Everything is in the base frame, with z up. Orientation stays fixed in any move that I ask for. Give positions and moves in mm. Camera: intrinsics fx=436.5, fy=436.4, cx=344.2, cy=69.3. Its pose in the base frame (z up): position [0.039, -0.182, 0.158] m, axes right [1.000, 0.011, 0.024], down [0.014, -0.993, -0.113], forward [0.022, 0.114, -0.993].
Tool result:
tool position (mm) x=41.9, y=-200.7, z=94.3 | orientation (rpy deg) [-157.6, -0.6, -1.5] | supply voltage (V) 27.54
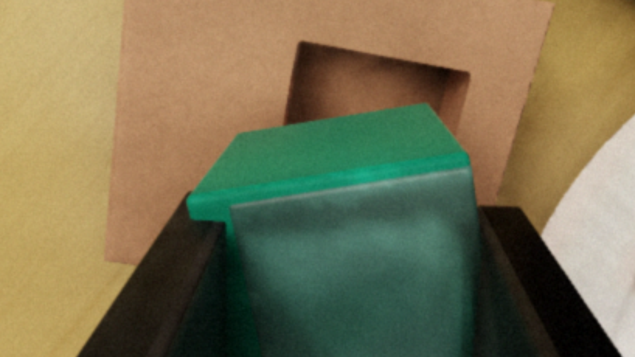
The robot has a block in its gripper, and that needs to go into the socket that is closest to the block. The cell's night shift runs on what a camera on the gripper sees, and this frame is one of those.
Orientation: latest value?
[-157.6, -0.6, -1.5]
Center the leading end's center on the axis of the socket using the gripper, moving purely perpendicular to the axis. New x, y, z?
x=46.5, y=-195.5, z=96.2
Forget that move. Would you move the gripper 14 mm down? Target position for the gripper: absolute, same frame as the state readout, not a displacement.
x=41.9, y=-200.7, z=80.3
